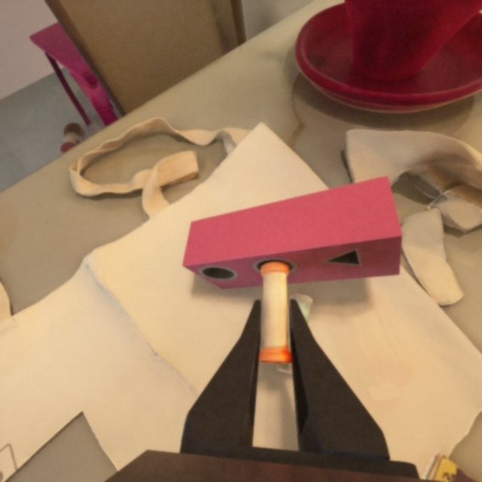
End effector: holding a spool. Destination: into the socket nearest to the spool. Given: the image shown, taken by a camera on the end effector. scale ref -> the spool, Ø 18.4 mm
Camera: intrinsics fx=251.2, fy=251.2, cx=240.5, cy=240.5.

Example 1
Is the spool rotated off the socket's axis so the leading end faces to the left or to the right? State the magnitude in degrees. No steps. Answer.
left, 1.5°
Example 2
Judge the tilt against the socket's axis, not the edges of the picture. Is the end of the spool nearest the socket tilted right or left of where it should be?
left
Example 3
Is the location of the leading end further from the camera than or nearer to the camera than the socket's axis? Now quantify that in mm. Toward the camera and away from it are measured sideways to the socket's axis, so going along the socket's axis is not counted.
nearer, 2 mm
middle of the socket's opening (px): (274, 267)
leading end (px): (274, 266)
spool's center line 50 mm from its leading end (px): (275, 347)
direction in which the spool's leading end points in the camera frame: [0.06, -0.86, 0.50]
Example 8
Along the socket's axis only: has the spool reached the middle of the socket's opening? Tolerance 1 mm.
yes
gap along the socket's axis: 1 mm
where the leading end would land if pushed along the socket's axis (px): (274, 265)
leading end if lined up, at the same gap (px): (274, 267)
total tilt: 2.5°
